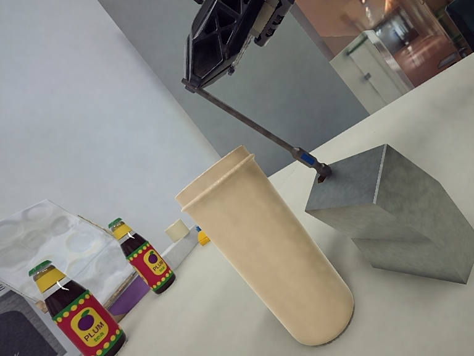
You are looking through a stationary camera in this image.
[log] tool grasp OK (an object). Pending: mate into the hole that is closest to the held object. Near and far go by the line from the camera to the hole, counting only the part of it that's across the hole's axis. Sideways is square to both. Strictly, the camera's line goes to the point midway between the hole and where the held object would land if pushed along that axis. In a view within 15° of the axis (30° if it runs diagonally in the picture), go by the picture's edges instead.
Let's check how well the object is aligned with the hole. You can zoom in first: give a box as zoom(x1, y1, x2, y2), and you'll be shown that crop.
zoom(270, 130, 370, 230)
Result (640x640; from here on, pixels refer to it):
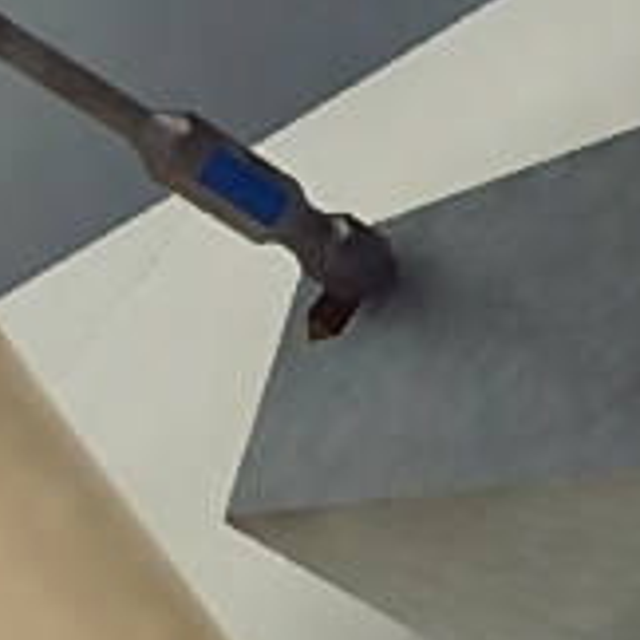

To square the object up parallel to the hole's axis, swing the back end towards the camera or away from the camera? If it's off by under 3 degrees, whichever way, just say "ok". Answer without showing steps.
ok

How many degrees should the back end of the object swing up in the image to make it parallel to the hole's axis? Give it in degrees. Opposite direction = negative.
0

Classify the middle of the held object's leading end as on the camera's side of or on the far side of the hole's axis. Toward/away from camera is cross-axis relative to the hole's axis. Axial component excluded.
Camera's side

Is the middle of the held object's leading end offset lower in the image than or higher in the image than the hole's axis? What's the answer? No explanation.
Higher

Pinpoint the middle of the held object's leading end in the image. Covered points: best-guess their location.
(375, 275)

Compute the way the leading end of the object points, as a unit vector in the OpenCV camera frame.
[0.85, 0.48, 0.21]

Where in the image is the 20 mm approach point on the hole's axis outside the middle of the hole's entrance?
(174, 208)

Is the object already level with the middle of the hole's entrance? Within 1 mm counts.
Yes

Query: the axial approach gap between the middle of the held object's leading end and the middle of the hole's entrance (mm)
0.5

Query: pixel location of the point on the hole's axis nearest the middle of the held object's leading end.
(329, 306)

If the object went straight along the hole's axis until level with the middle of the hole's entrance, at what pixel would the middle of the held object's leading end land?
(379, 277)
